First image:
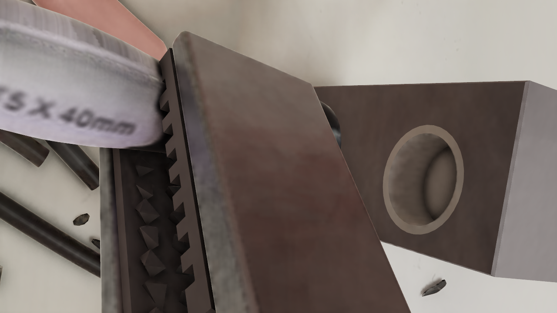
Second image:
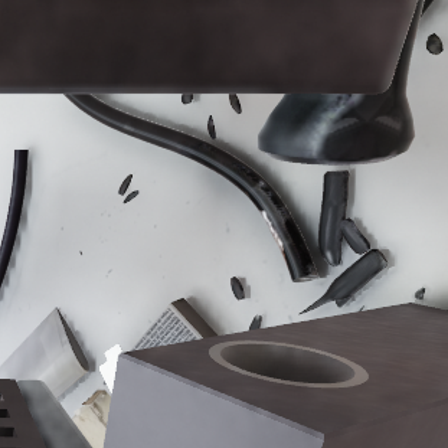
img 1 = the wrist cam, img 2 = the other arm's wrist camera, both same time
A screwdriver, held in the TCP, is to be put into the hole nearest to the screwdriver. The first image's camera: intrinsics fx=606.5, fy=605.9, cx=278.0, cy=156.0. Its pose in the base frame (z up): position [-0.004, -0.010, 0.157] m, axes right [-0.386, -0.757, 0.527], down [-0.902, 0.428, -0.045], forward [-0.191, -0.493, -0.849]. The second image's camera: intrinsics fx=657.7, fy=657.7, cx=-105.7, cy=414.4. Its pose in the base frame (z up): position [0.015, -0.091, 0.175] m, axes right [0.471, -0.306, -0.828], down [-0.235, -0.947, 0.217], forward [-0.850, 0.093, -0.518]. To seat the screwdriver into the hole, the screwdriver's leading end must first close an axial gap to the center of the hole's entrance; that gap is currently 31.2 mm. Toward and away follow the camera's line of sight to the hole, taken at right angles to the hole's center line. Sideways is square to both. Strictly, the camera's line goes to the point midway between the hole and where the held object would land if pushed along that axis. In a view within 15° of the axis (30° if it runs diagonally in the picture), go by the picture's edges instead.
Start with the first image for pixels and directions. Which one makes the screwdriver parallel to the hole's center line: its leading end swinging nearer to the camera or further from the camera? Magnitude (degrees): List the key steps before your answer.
If it were straight, the screwdriver would be seen about 56° from end-on
It's seen about 49° from end-on
Its tail end leans 56 - 49 = 7° nearer to the camera, so its leading end points further from the camera
Answer: nearer, 7°

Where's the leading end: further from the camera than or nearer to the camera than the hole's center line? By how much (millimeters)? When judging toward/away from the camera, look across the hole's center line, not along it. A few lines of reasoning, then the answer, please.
The first image: leading end at (309, 152), hole at (420, 179)
The second image: leading end at (327, 156), hole at (284, 361)
Let g be the gap along the axis, d the offset away from the first image's camera, and s the offset downward in the first image
s ≈ -0.8 mm
In the first image it looks 19.4 mm out along the axis: 0.72 g + 0.7 d = 19.4
In the second image it looks 28.8 mm out along the axis: 0.96 g + 0.23 d + 0.15 s = 28.8
Solving: g = 31.2 mm, d = -4.3 mm
Answer: nearer, 4.3 mm
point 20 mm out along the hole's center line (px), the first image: (344, 164)
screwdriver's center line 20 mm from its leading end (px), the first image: (214, 125)
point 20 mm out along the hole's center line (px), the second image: (319, 236)
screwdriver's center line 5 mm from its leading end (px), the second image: (336, 117)
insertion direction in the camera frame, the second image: [-0.02, 0.91, 0.41]
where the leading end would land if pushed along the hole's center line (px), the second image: (271, 366)
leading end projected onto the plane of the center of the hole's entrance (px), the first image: (435, 178)

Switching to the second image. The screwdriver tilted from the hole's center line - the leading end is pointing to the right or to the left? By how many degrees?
right, 1°

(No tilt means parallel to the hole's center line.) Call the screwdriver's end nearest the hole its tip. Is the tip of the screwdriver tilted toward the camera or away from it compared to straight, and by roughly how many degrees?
Away from the camera, 8°

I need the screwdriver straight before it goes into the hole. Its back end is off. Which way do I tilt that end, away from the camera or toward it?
Away from the camera.
